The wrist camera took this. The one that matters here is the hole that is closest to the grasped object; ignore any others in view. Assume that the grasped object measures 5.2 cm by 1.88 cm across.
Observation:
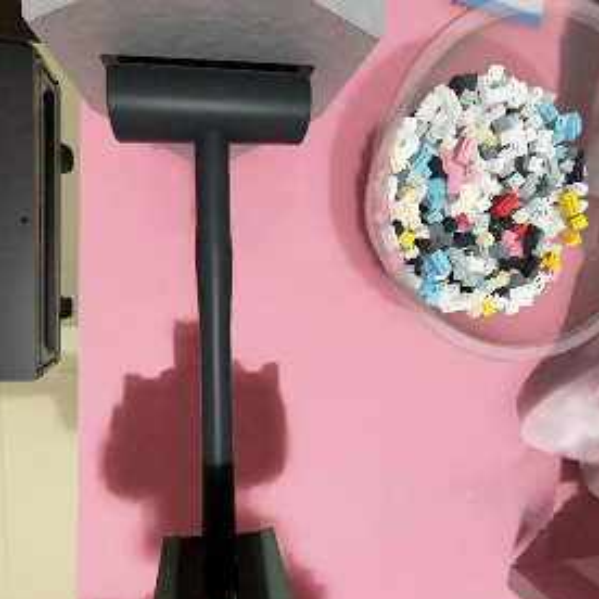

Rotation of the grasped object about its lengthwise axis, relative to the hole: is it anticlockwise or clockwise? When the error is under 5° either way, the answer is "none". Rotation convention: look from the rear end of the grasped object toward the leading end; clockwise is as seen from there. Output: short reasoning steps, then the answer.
Across its leading end, its midline runs from (111, 66) to (304, 75)
Matched to the hole, that would run from (111, 66) to (304, 74)
So it's rolled about 1° clockwise
Answer: none
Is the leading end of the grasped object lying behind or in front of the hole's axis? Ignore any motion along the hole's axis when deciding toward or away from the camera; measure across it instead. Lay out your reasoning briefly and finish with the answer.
Leading end at (210, 70), hole at (210, 81)
Gap along the axis ≈ 0.7 mm
Pushed straight in, it lands at (210, 68)
Its miss has a component of 13.1 px toward the viewer
Scale that way ≈ 1.85 px/mm
Offset = 13.1 / 1.85 = 7.1 mm
Answer: In front
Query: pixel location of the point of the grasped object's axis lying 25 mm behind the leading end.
(212, 167)
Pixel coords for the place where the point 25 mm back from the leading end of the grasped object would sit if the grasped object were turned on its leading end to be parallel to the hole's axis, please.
(212, 167)
